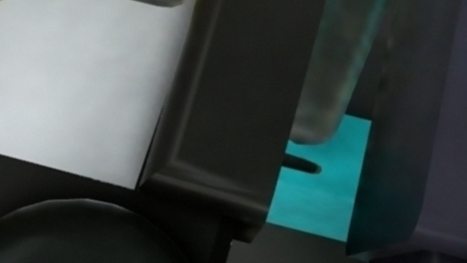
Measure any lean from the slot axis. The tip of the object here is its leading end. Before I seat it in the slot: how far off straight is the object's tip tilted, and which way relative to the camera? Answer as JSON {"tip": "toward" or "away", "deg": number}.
{"tip": "away", "deg": 4.6}
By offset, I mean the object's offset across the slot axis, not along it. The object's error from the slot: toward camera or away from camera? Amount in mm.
Toward camera, 2 mm.
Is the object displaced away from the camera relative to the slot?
No
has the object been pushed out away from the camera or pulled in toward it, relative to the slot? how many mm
pulled in toward the camera, 2 mm
